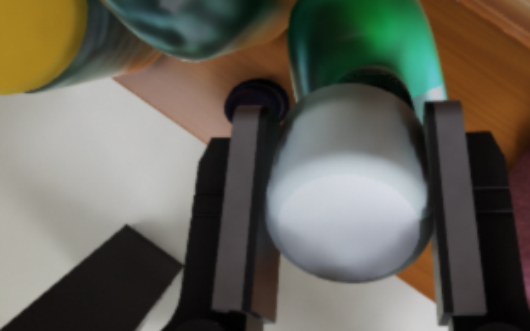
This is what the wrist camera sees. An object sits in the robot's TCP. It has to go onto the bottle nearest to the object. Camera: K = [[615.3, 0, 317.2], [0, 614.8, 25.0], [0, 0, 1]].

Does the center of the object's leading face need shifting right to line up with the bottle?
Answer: yes

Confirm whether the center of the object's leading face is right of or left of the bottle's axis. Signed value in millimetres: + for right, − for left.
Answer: -4

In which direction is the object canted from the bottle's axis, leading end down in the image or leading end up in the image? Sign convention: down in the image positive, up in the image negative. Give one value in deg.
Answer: -26

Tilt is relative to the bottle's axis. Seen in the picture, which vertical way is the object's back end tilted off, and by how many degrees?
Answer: Down, 26°

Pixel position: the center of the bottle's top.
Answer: (369, 121)

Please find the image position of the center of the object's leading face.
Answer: (351, 145)

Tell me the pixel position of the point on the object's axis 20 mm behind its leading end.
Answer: (348, 214)

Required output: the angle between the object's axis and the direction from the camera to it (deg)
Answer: 38°

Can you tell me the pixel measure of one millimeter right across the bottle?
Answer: 4.2

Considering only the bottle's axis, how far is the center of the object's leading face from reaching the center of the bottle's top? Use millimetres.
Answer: Hard to tell when looking along the axis: roughly 8 to 24 mm. A side view would settle it.

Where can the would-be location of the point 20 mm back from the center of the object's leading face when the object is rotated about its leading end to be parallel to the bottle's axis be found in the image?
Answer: (348, 168)

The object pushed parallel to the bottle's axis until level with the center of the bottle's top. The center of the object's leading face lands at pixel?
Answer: (354, 130)

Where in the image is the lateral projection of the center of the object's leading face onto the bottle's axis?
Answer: (369, 134)
